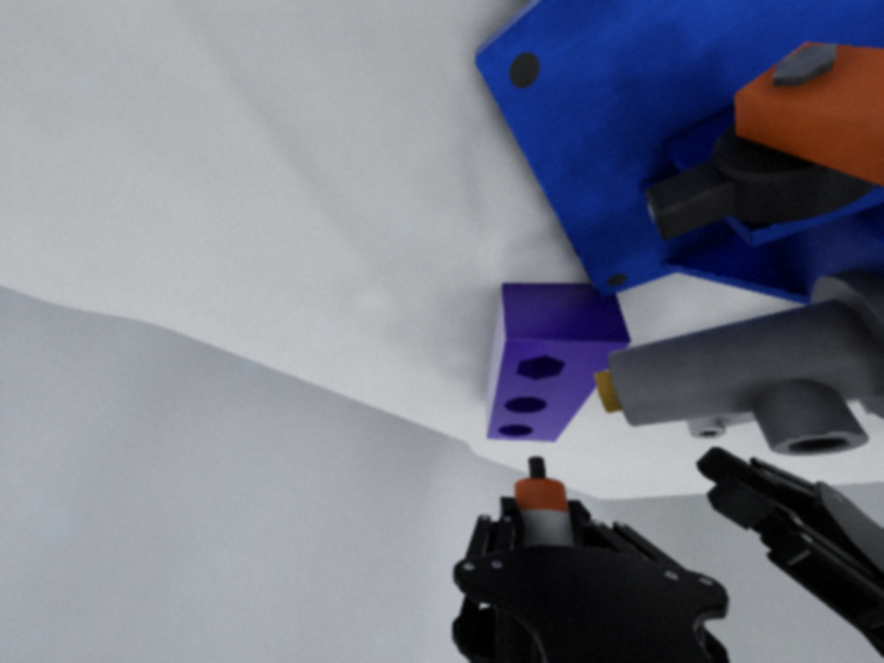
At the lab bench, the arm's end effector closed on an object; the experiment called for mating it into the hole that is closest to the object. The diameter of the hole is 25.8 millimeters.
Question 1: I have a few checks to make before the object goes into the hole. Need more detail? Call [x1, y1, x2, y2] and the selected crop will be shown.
[410, 330, 640, 560]
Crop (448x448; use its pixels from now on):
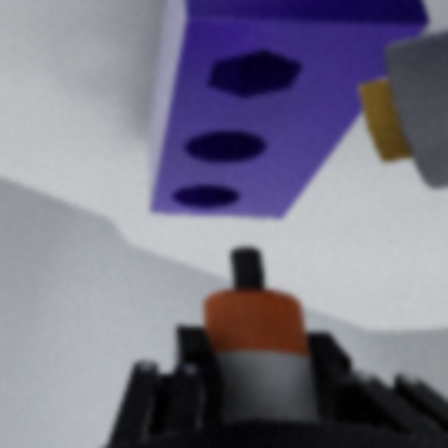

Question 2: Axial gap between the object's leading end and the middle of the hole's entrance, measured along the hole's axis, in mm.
31.8 mm

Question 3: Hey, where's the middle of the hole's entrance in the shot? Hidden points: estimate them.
(225,147)

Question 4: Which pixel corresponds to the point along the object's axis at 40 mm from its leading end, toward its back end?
(262,411)

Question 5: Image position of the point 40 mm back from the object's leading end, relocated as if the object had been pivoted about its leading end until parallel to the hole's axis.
(261,411)

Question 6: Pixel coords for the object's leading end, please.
(245,250)

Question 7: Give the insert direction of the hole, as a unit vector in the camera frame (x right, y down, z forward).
[0.06, -0.82, 0.57]

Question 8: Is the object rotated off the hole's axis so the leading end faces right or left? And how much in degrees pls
0°
